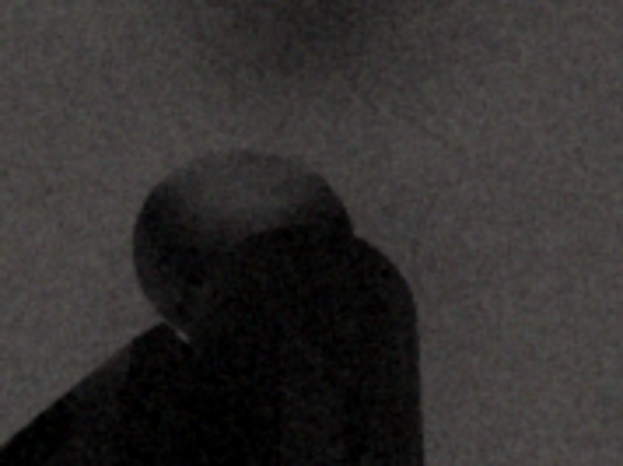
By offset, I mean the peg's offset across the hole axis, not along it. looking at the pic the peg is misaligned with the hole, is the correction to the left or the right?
to the left
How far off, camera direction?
3.6 mm too close to the camera.
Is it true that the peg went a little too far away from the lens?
No
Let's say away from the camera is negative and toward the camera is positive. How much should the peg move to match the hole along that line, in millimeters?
-3.6 mm
